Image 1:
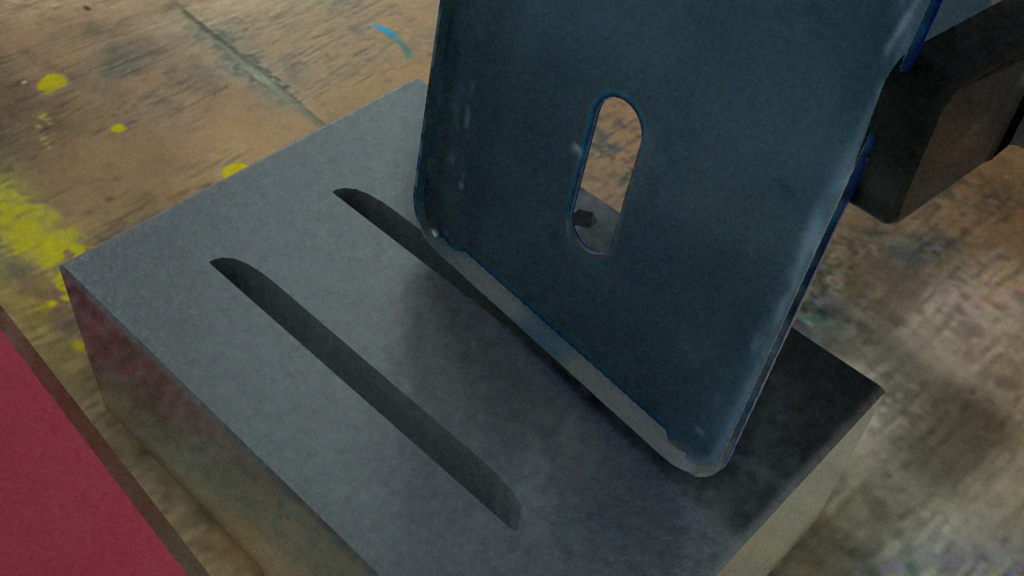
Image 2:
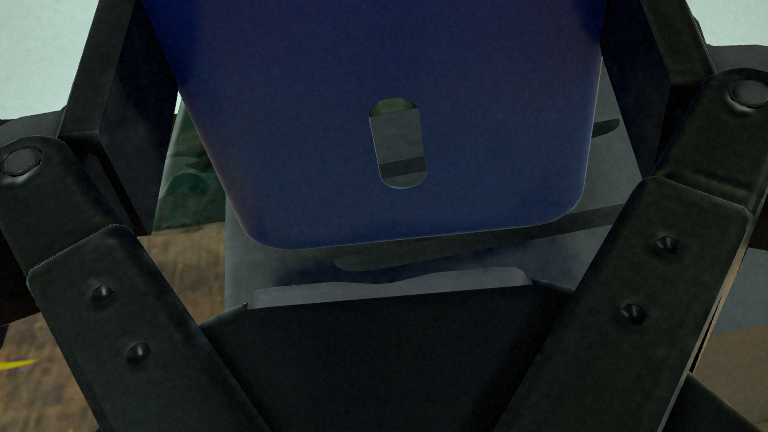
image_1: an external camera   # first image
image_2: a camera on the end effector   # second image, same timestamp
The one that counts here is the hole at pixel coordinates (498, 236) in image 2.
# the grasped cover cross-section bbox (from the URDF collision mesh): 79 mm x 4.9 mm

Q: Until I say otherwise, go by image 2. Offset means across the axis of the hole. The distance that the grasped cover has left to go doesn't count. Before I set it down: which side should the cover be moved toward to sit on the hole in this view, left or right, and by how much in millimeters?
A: Right, 20.0 millimeters
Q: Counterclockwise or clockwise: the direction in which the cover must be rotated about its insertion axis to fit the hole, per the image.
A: counterclockwise
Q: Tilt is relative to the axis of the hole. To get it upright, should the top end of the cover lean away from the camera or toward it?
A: away
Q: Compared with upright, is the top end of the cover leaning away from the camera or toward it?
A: toward
